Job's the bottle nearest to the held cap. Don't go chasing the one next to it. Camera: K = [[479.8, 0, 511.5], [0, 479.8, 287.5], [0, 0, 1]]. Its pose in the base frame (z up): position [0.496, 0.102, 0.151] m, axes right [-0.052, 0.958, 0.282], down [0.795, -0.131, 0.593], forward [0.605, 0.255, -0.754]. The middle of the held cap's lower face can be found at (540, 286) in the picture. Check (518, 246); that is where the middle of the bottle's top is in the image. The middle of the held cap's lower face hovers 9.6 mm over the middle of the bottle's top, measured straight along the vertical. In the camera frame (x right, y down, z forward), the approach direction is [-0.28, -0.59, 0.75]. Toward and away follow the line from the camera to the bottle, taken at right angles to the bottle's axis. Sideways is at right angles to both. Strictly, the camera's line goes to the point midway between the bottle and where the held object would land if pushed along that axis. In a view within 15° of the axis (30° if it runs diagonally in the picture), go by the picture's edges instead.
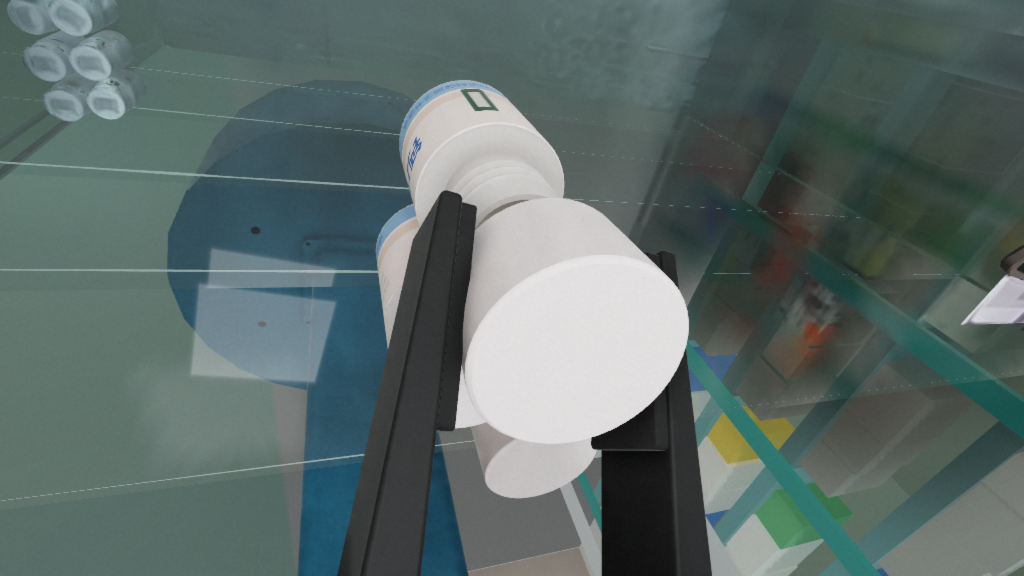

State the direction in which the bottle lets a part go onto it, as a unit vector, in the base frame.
[0.00, 0.00, -1.00]
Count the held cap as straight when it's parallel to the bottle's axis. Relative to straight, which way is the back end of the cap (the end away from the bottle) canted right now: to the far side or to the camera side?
Camera side
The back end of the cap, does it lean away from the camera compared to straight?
No
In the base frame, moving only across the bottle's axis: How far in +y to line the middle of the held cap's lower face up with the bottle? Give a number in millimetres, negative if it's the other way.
-2
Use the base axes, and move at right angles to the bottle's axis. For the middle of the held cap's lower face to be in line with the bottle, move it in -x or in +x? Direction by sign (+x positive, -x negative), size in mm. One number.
-4
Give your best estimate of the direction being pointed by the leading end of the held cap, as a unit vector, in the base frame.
[0.12, 0.06, -0.99]
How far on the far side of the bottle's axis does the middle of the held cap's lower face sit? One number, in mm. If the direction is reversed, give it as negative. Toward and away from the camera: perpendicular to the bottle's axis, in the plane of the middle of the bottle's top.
5
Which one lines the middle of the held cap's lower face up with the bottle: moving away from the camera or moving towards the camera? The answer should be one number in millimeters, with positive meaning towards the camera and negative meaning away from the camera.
5
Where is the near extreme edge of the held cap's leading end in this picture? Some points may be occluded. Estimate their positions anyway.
(498, 211)
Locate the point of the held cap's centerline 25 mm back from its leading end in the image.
(579, 357)
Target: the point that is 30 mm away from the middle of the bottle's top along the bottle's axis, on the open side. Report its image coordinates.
(568, 335)
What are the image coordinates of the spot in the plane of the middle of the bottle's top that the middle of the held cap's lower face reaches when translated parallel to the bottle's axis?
(526, 261)
